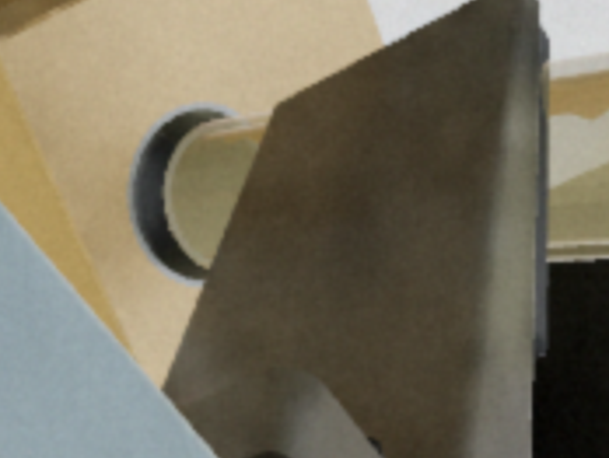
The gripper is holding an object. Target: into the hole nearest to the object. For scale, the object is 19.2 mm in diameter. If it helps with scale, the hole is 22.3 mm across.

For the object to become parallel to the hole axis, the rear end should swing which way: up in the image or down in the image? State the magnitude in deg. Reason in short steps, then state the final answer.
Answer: Leading end at [227, 196]
50 mm back along its center line: [525, 164]
If it were straight, that would be at [527, 195]
The difference has a component of 30.6 px up in the image
At about 10.12 px/mm, that's 30.6 / 10.12 = 3.0 mm
Its rear end leans asin(3.0 / 50) = 3° that way, so its leading end points down in the image
Answer: down, 3 degrees
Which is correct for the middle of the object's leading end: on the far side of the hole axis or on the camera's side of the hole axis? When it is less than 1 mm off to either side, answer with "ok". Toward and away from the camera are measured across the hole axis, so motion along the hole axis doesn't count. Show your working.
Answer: Leading end at [227, 196], hole at [205, 195]
Gap along the axis ≈ 9.4 mm
Pushed straight in, it lands at [183, 196]
Its miss has a component of 22.1 px towards the camera
Scale that way ≈ 6.32 px/mm
Offset = 22.1 / 6.32 = 3.5 mm
Answer: camera's side
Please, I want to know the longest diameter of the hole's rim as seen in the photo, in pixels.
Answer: 172 px
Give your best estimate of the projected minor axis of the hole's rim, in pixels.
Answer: 139 px
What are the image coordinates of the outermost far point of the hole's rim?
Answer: [273, 194]
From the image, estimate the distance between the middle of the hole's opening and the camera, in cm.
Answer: 20.3 cm
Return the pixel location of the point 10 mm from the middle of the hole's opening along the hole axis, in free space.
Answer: [252, 194]
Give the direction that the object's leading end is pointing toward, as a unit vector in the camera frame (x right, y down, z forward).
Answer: [-0.61, 0.04, 0.79]
